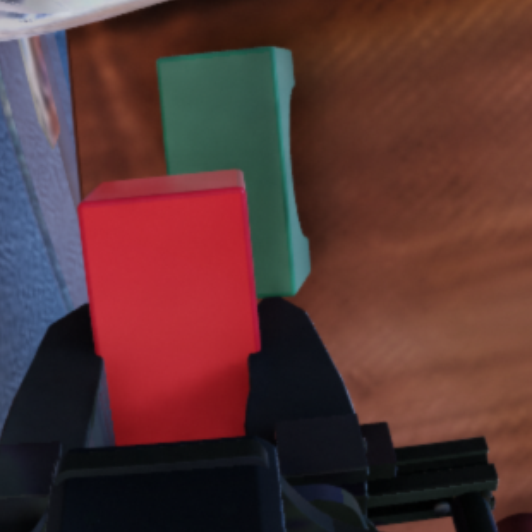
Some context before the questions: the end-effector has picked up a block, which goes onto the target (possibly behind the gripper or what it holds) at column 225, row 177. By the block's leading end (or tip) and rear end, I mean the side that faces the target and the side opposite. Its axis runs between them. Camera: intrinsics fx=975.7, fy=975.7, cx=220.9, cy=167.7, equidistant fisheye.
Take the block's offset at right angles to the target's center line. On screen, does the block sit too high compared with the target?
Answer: No
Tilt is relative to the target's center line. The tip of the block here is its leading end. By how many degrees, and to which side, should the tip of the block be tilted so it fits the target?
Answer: 12° to the right
